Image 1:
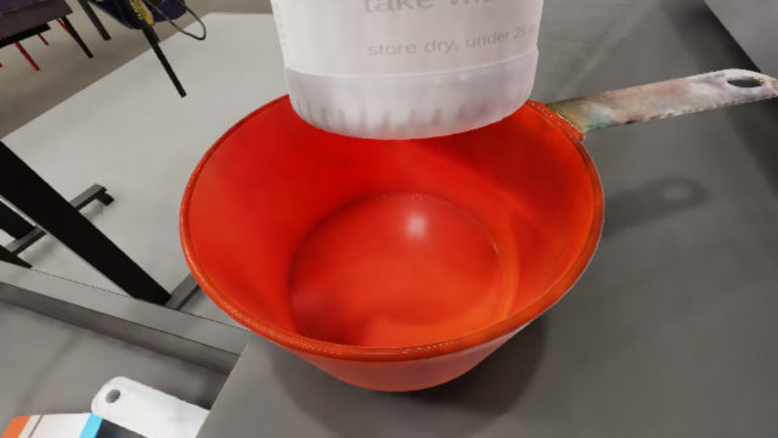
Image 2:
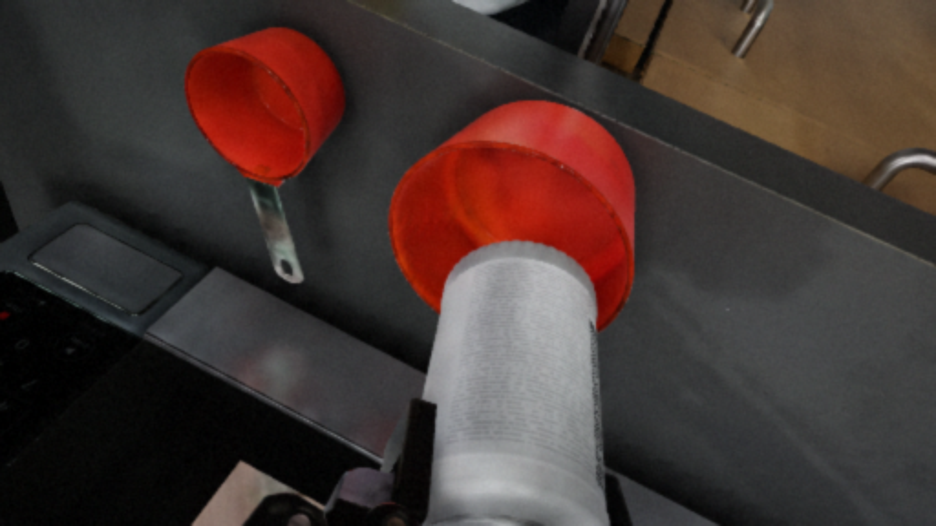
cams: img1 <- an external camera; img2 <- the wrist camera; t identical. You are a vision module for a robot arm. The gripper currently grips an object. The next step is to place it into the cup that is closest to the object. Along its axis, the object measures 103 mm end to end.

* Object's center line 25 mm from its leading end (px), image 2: (515, 346)
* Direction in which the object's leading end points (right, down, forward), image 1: [0.07, 0.82, 0.57]
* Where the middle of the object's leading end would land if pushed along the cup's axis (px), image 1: (410, 136)
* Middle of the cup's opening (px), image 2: (503, 258)

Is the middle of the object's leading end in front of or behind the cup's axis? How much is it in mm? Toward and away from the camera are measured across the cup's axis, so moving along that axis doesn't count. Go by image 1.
9.4 mm behind

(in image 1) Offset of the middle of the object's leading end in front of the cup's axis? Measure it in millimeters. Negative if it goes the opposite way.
-9.4

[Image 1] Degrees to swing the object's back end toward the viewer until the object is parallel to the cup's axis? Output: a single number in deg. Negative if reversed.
14

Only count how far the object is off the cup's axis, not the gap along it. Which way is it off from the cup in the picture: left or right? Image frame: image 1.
Right

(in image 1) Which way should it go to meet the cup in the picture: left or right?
Left
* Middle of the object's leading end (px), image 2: (519, 294)
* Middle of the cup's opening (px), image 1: (386, 162)
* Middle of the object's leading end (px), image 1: (408, 102)
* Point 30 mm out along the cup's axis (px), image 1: (371, 25)
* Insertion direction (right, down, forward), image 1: [0.07, 0.66, 0.75]
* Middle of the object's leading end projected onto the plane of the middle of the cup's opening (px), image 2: (527, 277)
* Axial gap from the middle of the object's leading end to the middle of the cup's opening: 9.7 mm
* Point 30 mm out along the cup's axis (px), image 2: (474, 313)
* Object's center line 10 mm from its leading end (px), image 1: (407, 55)

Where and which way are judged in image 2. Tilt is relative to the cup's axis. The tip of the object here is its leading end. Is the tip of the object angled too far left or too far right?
Too far left
